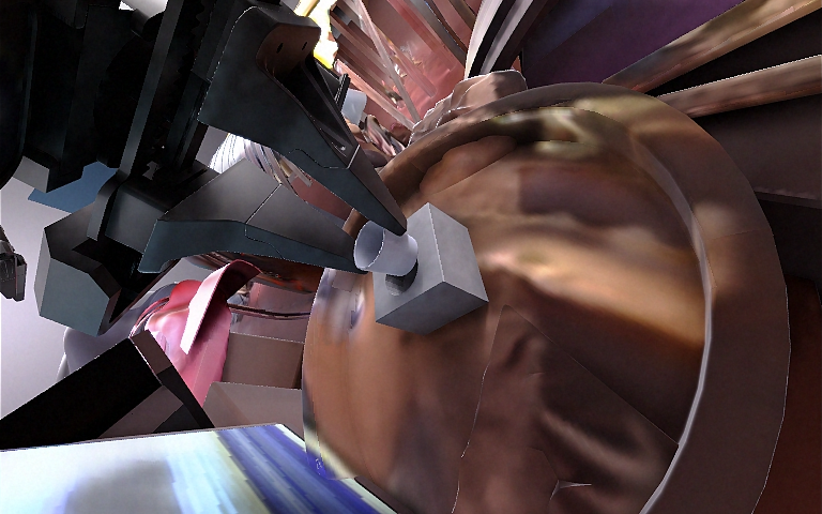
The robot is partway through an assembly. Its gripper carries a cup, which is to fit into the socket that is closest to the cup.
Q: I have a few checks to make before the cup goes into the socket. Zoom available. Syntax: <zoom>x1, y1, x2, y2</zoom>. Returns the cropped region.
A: <zoom>330, 210, 450, 330</zoom>
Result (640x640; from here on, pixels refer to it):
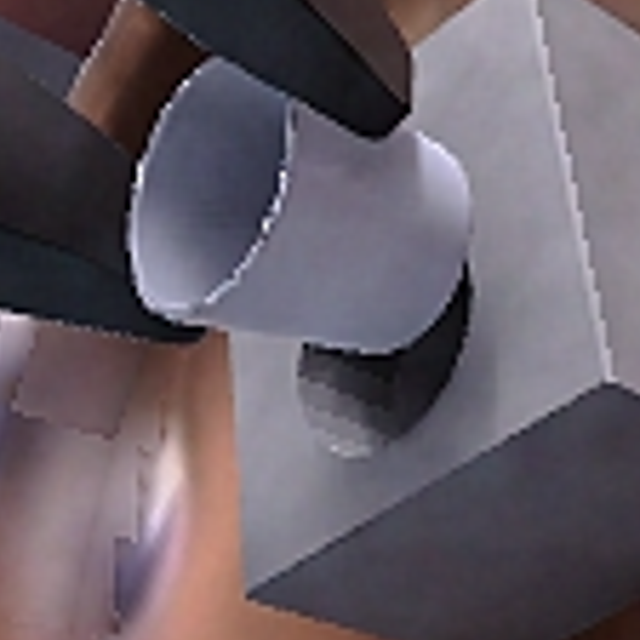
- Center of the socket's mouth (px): (381, 332)
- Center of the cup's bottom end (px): (400, 248)
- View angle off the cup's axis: 53.3°
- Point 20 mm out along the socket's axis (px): (197, 252)
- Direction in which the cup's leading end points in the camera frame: [0.74, 0.26, 0.61]
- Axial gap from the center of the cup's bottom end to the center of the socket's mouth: 0.52 cm
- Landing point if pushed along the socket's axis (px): (445, 269)
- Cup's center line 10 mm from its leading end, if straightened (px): (309, 204)
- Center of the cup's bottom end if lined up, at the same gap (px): (336, 313)

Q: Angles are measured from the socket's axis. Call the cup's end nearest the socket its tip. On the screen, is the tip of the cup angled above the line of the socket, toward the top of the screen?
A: Yes

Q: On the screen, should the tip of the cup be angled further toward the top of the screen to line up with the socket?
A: No

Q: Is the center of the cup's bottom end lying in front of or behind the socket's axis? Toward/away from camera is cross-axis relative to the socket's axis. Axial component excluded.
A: In front

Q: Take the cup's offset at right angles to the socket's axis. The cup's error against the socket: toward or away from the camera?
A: Toward
